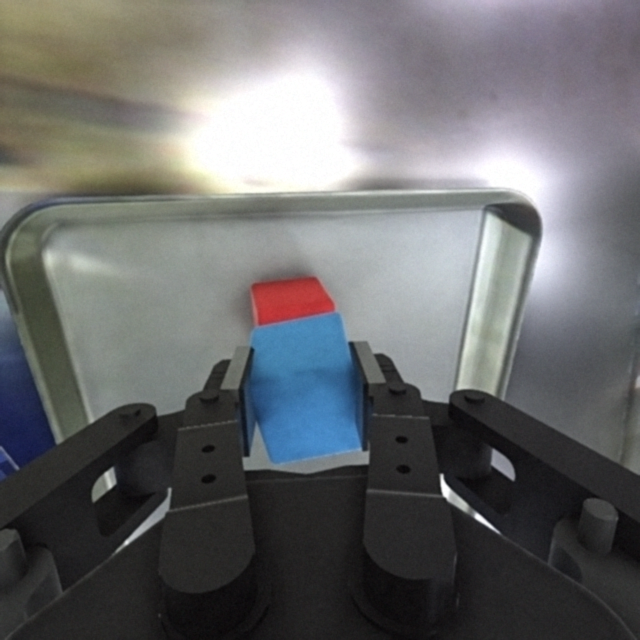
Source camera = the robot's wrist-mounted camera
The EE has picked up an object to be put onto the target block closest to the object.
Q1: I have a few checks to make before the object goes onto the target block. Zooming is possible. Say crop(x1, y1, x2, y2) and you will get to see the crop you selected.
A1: crop(160, 240, 420, 500)
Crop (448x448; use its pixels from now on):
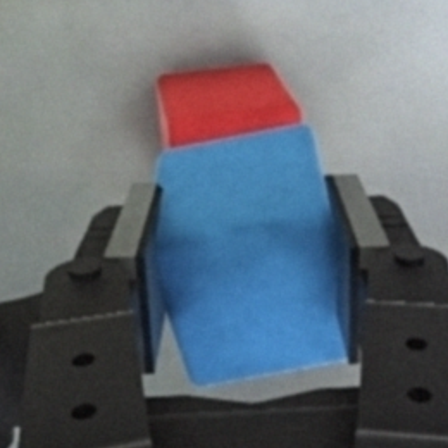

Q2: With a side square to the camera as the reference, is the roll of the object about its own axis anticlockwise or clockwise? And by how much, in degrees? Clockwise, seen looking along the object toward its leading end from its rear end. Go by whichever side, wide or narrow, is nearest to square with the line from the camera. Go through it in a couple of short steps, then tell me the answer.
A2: Across its leading end, its midline runs from (179, 218) to (323, 190)
Square to the camera, that would run from (177, 208) to (324, 200)
So it's rolled about 10° anticlockwise
So: 10° anticlockwise

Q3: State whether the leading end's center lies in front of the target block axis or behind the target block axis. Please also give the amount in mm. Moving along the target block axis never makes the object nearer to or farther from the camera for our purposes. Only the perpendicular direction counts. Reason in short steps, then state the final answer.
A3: Leading end at (250, 204), target block at (240, 181)
Gap along the axis ≈ 30.8 mm
Pushed straight on, it lands at (226, 145)
Its miss has a component of 39.0 px toward the viewer
Scale that way ≈ 3.21 px/mm
Offset = 39.0 / 3.21 = 12.1 mm
So: 12.1 mm in front

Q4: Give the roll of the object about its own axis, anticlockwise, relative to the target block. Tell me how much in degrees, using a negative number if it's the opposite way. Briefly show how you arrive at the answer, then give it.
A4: Across its leading end, its midline runs from (179, 218) to (323, 190)
Matched to the target block, that would run from (177, 207) to (324, 201)
So it's rolled about 10° anticlockwise
So: +10

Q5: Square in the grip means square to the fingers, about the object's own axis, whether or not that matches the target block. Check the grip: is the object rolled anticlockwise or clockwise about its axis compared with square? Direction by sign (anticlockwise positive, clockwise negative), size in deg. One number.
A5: +10

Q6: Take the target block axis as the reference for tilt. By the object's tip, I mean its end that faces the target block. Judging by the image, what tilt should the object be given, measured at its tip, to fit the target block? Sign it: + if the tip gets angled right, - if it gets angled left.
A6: -11°

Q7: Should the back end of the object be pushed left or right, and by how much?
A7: Right, 11°
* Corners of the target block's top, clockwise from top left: (170, 125), (302, 108), (302, 231), (182, 250)
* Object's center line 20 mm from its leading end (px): (253, 257)
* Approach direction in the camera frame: [-0.24, -0.43, 0.87]
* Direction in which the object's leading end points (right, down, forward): [-0.05, -0.47, 0.88]
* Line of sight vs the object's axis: 33°
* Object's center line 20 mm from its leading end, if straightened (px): (271, 254)
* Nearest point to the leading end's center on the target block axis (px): (266, 244)
